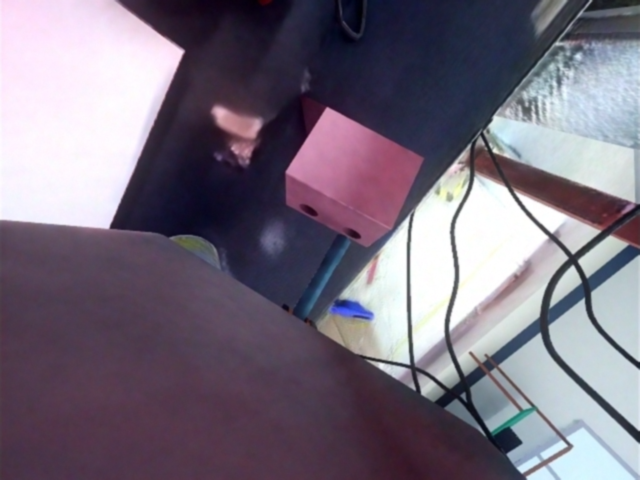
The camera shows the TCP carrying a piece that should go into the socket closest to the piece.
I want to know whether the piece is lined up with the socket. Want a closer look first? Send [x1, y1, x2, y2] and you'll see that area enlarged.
[310, 220, 410, 320]
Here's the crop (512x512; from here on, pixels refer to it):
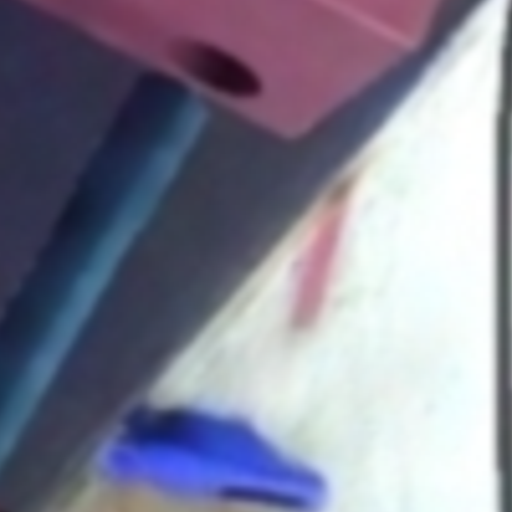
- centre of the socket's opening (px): (211, 67)
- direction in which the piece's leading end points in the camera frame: [0.50, -0.79, 0.35]
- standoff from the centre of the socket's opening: 5.4 mm
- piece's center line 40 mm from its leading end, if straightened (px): (45, 346)
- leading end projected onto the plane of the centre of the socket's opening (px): (192, 57)

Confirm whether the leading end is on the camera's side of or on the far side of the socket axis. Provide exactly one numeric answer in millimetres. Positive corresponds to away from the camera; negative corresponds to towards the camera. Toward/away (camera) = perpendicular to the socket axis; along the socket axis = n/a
-0.1

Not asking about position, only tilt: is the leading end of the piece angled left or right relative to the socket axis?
right

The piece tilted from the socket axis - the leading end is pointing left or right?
right

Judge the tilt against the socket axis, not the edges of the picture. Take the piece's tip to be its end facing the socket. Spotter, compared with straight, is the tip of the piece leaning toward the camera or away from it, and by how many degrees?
Away from the camera, 5°

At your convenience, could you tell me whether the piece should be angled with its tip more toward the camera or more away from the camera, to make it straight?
Toward
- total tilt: 6°
